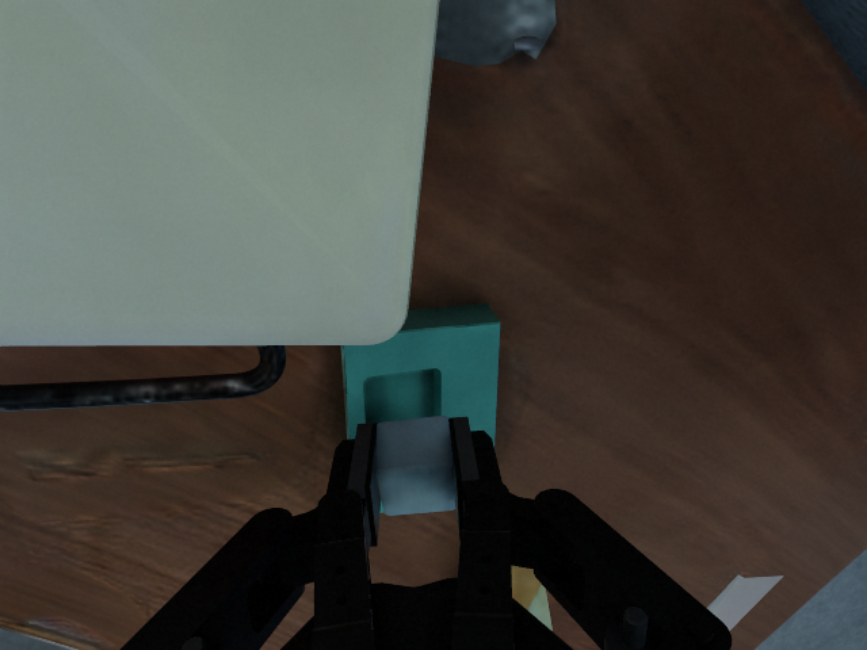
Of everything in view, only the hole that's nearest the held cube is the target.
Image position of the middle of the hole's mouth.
(403, 407)
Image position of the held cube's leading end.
(414, 440)
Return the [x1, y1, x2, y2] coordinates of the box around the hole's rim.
[362, 367, 441, 445]
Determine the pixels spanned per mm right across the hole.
2.6
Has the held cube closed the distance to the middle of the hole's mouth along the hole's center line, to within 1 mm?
No
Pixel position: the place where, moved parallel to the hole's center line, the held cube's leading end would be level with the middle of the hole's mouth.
(401, 400)
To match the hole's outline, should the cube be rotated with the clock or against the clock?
with
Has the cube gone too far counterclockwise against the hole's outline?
Yes
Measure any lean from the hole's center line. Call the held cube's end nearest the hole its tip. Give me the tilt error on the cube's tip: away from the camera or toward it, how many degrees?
Toward the camera, 13.2°
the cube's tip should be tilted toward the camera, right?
no
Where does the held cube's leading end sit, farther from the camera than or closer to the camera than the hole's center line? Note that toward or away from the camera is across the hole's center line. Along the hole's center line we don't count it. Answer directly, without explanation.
Closer
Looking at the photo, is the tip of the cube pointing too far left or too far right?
It's pointing too far right.
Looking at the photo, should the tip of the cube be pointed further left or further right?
It should be pointed further left.
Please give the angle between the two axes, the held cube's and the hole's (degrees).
17.9 degrees
